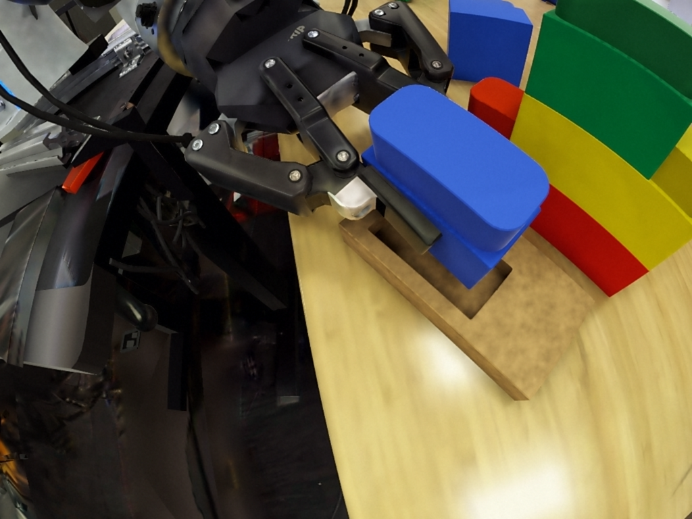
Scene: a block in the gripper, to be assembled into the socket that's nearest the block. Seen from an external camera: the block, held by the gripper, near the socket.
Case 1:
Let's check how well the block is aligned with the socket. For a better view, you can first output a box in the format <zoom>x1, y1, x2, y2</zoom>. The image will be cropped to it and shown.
<zoom>290, 50, 600, 360</zoom>
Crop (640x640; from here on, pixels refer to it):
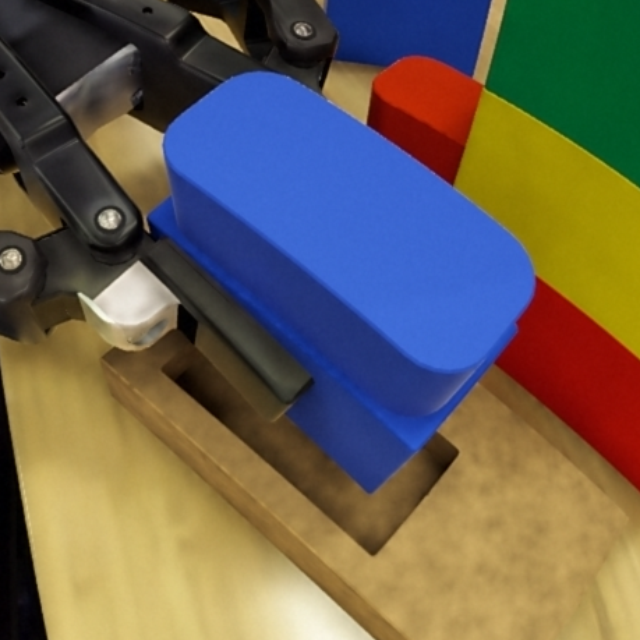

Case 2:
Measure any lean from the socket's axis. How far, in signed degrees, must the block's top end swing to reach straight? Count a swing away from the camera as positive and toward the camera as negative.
+9°
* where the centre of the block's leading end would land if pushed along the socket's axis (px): [309, 364]
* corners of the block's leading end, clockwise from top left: [167, 307], [257, 226], [458, 397], [370, 496]
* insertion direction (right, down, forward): [0.15, 0.42, 0.90]

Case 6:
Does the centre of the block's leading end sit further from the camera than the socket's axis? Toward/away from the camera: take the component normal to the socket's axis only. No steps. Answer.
yes

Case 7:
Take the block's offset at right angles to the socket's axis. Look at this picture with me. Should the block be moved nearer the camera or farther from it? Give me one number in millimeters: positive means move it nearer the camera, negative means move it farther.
+11.5 mm
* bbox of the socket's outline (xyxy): [158, 287, 461, 558]

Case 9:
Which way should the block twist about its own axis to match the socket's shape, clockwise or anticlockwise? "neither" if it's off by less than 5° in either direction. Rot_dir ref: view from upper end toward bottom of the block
neither
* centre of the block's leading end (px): [312, 349]
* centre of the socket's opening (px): [310, 409]
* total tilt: 9°
